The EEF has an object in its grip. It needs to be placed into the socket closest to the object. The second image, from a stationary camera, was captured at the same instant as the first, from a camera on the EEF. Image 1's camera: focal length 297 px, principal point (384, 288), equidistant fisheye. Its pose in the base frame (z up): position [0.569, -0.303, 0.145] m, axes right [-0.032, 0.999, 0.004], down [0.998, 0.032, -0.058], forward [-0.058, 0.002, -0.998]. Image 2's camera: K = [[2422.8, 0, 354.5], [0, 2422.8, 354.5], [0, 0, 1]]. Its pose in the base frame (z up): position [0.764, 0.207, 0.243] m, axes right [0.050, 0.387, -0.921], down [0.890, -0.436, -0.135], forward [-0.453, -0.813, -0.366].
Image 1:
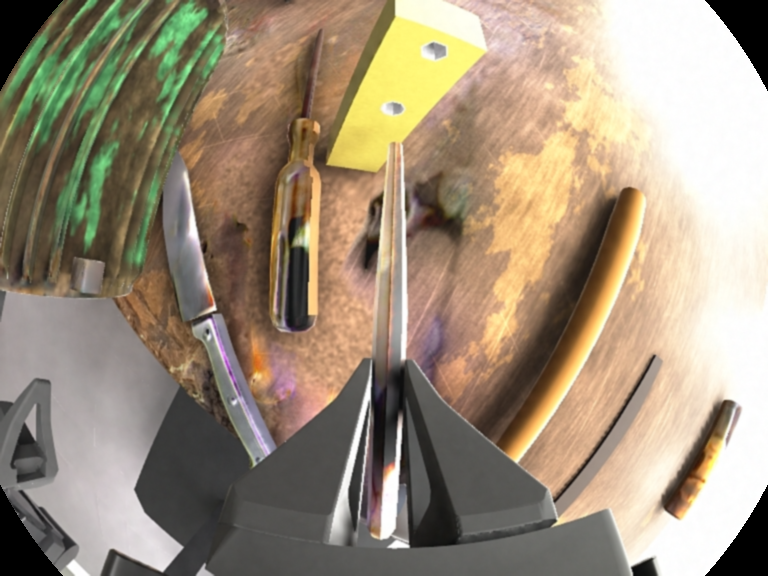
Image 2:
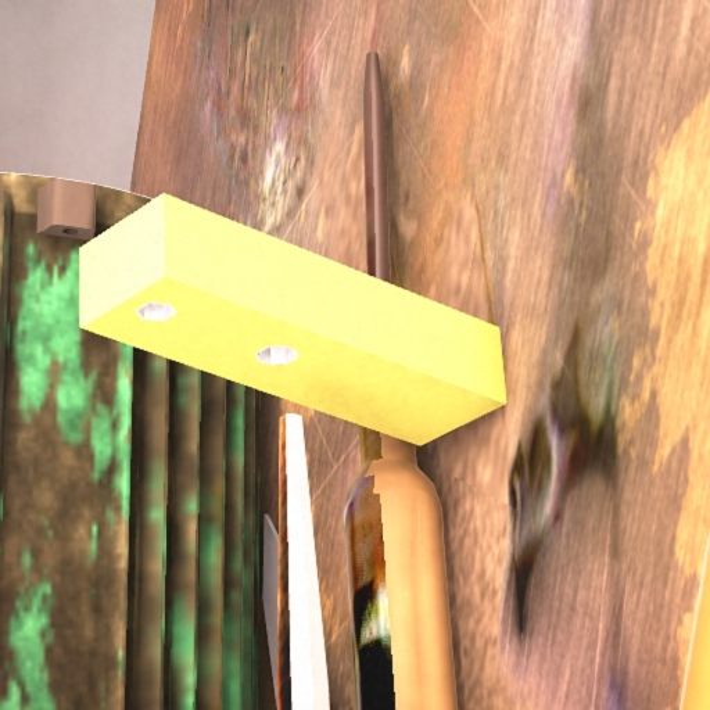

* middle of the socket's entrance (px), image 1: (392, 108)
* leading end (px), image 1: (395, 145)
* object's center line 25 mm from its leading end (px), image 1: (393, 198)
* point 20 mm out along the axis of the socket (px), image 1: (391, 145)
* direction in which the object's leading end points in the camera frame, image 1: [0.04, -1.00, 0.05]
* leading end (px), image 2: (290, 418)
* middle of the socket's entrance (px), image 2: (276, 355)
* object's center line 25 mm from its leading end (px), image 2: (295, 510)
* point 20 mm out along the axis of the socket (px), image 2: (279, 426)
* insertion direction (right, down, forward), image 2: [-0.05, -0.89, 0.45]
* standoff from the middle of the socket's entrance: 1.82 cm
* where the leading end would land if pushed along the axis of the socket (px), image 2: (288, 354)
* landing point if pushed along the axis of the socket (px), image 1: (396, 112)
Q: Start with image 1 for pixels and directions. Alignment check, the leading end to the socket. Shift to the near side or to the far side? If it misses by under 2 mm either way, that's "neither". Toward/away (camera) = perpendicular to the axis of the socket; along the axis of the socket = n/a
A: near side
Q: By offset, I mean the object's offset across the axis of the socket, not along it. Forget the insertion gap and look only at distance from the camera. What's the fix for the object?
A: Move it toward the camera.
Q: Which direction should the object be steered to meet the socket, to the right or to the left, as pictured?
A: It should be steered to the left.
